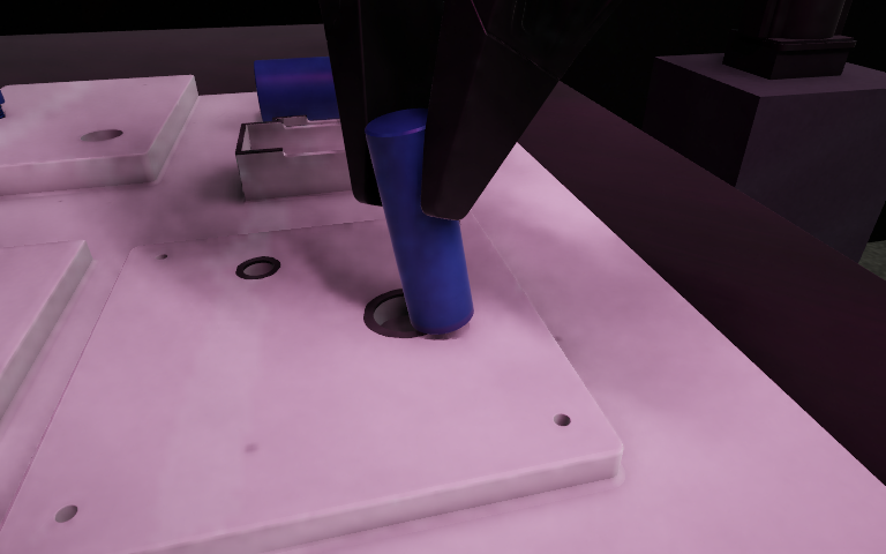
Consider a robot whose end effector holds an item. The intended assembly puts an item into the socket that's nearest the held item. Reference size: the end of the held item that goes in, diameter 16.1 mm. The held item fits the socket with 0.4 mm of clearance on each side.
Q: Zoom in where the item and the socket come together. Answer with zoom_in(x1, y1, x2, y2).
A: zoom_in(320, 60, 670, 410)
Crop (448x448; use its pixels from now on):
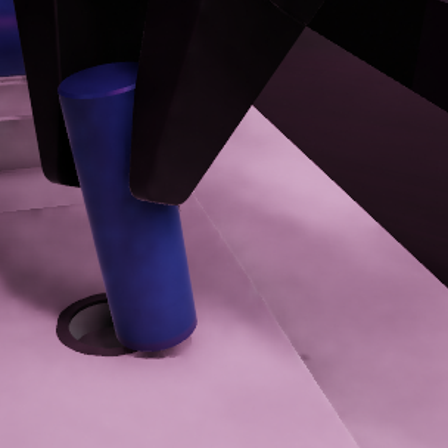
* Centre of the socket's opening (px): (111, 322)
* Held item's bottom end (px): (156, 327)
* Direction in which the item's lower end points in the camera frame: [0.16, 0.83, 0.53]
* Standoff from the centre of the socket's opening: 0.16 cm
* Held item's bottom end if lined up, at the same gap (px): (110, 315)
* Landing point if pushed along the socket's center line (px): (156, 334)
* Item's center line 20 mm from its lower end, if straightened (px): (155, 236)
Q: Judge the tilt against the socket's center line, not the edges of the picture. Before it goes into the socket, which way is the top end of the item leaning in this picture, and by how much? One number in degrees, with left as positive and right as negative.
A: 9°
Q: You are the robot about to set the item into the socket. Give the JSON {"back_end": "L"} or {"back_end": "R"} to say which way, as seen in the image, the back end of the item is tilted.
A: {"back_end": "L"}
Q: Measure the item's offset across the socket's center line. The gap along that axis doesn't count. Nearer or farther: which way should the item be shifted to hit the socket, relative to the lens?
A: Farther
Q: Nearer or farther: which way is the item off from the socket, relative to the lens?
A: Nearer
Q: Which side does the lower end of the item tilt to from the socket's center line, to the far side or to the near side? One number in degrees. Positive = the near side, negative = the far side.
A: 0
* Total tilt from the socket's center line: 9°
